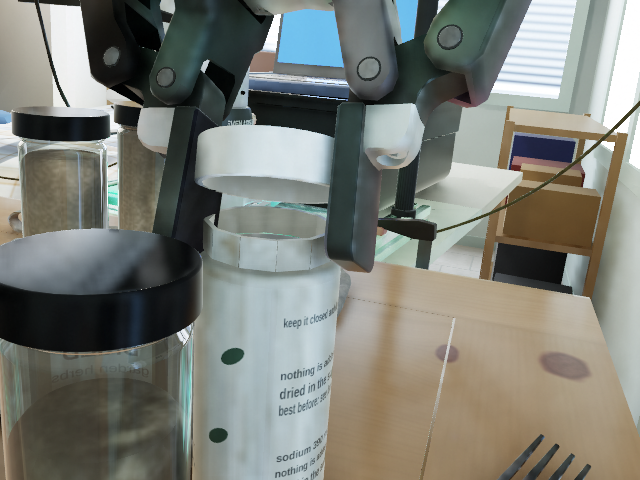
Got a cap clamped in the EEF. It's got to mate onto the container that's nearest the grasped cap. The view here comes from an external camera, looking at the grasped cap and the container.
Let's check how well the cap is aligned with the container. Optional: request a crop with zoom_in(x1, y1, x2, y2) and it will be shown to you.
zoom_in(170, 80, 430, 340)
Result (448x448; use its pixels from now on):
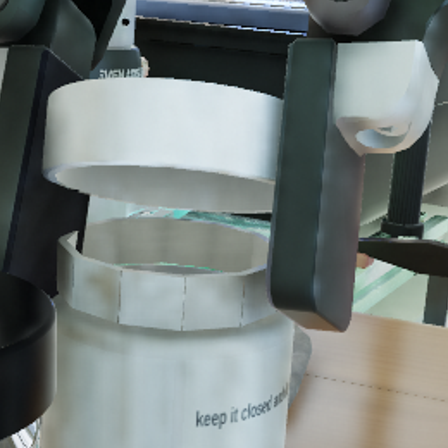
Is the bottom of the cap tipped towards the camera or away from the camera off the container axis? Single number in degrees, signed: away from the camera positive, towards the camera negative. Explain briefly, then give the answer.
If it were straight, the cap would be seen about 78° from end-on
It's seen about 99° from end-on
Its upper end leans 99 - 78 = 21° away from the camera, so its bottom points towards the camera
=> -21
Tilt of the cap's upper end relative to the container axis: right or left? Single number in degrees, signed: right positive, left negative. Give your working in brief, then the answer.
Bottom at [179, 190]
10 mm back along its center line: [185, 126]
If it were straight, that would be at [183, 125]
The difference has a component of 1.9 px right
At about 6.62 px/mm, that's 1.9 / 6.62 = 0.3 mm
Its upper end leans asin(0.3 / 10) = 2° that way, so its bottom points left
=> 2
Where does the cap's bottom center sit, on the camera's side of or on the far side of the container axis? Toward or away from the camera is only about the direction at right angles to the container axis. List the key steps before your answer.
Bottom at [179, 190], container at [174, 244]
Gap along the axis ≈ 9.7 mm
Pushed straight on, it lands at [175, 251]
Its miss has a component of 7.4 px towards the camera
Scale that way ≈ 1.68 px/mm
Offset = 7.4 / 1.68 = 4.4 mm
=> camera's side
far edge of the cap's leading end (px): [177, 209]
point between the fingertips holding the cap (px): [158, 316]
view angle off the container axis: 75°
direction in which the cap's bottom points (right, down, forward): [-0.08, 0.99, -0.09]
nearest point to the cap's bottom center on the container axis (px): [178, 184]
